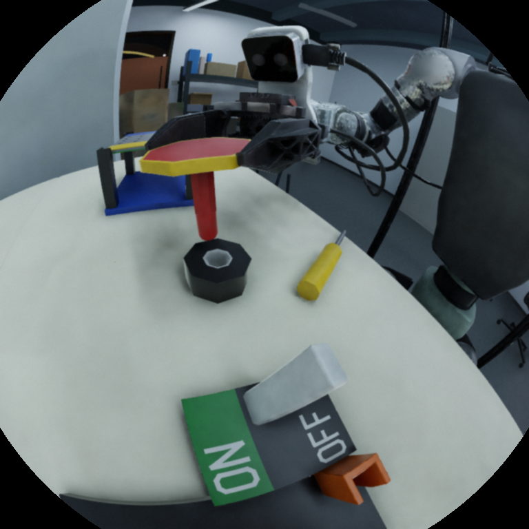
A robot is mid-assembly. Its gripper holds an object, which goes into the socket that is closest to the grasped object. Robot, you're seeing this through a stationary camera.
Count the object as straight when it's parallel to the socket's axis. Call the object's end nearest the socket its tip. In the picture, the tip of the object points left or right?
right

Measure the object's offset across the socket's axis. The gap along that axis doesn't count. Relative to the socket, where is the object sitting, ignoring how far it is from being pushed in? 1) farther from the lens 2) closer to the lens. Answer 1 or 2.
1

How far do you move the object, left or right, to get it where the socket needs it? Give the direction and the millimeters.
6.3 mm right
